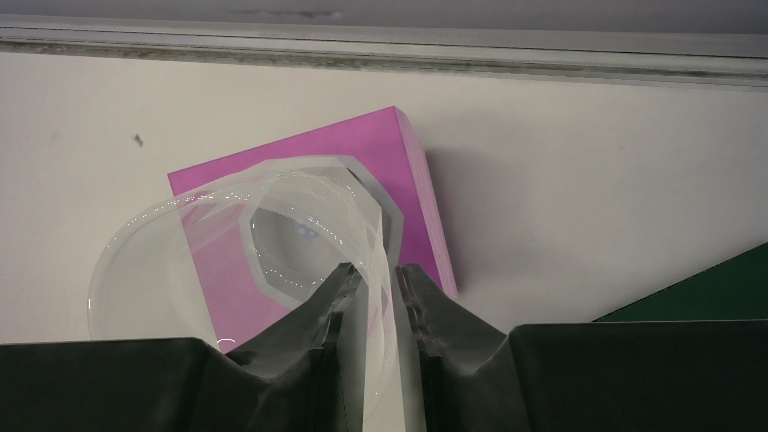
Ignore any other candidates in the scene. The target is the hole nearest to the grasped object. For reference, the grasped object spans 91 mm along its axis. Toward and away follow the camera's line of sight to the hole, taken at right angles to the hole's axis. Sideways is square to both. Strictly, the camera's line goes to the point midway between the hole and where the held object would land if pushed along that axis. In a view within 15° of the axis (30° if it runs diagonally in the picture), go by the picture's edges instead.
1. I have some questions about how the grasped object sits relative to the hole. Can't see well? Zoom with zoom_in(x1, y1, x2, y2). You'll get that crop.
zoom_in(110, 0, 500, 390)
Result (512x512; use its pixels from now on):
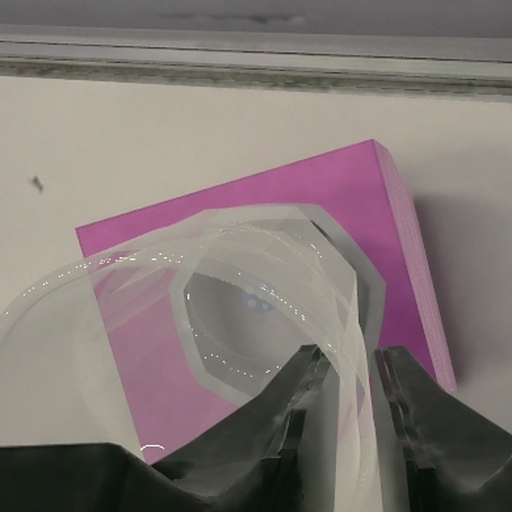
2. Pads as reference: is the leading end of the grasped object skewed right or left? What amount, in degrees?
4° right
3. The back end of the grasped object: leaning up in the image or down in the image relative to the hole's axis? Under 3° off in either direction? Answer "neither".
down
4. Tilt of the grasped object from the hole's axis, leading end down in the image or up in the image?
up
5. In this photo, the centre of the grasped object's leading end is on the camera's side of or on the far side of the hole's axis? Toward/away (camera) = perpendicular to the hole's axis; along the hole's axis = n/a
camera's side
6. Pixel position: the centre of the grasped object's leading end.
(260, 294)
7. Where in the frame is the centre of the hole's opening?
(275, 311)
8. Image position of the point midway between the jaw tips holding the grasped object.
(353, 339)
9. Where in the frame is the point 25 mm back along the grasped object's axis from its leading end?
(243, 323)
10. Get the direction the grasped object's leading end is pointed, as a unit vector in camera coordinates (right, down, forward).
[0.06, -0.33, 0.94]
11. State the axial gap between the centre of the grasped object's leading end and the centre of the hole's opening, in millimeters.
29.8
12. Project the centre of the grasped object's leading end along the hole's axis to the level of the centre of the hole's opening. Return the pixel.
(285, 284)
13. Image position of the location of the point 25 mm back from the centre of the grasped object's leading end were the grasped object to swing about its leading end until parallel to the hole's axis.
(234, 306)
